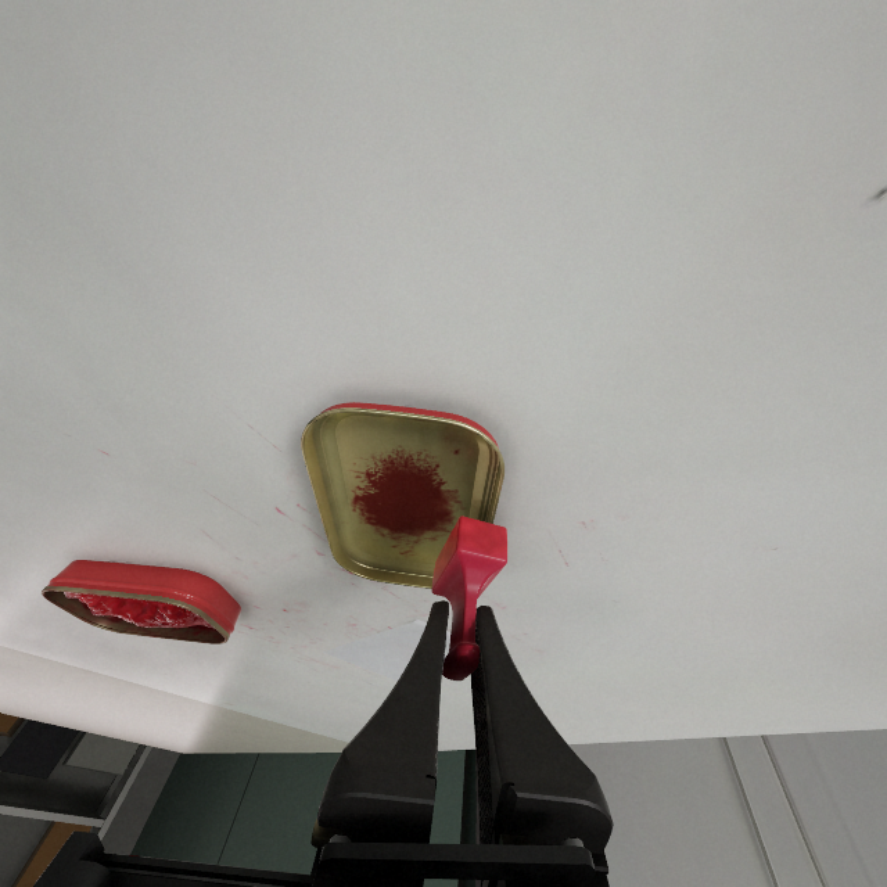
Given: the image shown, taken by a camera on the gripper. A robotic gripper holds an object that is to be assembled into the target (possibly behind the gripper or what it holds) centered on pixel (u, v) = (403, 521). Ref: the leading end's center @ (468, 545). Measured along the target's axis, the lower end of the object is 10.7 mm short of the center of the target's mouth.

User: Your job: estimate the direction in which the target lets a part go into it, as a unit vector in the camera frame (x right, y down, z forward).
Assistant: [0.12, -0.67, 0.73]

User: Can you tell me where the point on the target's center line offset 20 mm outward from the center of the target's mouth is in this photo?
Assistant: (394, 558)

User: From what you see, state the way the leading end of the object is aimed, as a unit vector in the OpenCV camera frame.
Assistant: [0.11, -0.68, 0.73]

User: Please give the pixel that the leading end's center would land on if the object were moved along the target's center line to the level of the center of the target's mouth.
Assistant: (470, 525)

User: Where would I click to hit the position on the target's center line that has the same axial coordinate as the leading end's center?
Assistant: (399, 540)

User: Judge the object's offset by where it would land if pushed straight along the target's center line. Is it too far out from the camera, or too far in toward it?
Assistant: Too far in toward the camera, 6 mm.

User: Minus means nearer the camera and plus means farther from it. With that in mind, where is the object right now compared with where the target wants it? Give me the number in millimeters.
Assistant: -6 mm

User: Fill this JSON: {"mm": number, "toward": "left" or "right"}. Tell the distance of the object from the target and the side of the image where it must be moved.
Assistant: {"mm": 32, "toward": "left"}

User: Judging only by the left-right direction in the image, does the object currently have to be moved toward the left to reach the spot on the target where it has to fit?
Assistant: Yes

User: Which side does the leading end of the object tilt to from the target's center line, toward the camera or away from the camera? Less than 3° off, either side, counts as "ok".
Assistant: ok

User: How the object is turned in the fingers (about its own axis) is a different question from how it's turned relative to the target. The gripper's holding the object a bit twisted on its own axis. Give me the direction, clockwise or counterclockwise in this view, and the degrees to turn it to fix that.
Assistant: Counterclockwise, 13°

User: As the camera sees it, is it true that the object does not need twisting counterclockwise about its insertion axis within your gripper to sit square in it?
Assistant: No
